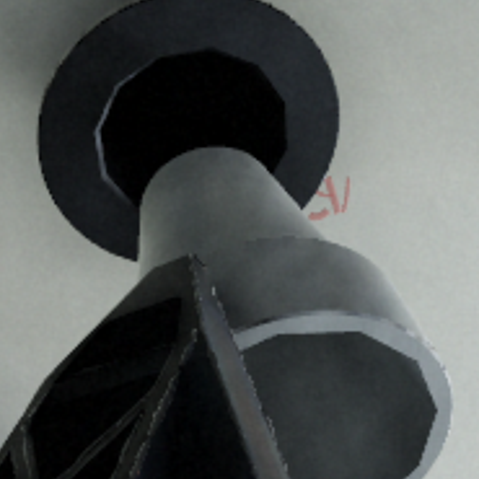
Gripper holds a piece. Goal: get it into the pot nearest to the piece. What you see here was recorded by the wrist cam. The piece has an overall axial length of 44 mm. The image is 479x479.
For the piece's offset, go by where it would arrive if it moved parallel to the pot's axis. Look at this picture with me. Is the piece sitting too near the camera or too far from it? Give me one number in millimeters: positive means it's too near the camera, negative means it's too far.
-2.4 mm
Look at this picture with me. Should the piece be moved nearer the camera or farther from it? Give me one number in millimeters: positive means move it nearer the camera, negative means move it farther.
+2.4 mm
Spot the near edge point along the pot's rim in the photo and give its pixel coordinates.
[160, 59]
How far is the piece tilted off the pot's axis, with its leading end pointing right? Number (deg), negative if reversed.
1
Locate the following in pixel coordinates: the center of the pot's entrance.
[193, 140]
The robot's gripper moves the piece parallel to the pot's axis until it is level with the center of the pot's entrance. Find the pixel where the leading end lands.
[189, 156]
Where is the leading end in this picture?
[208, 206]
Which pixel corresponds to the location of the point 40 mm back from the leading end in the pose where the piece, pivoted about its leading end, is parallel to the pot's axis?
[287, 407]
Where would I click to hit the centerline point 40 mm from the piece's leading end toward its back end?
[281, 415]
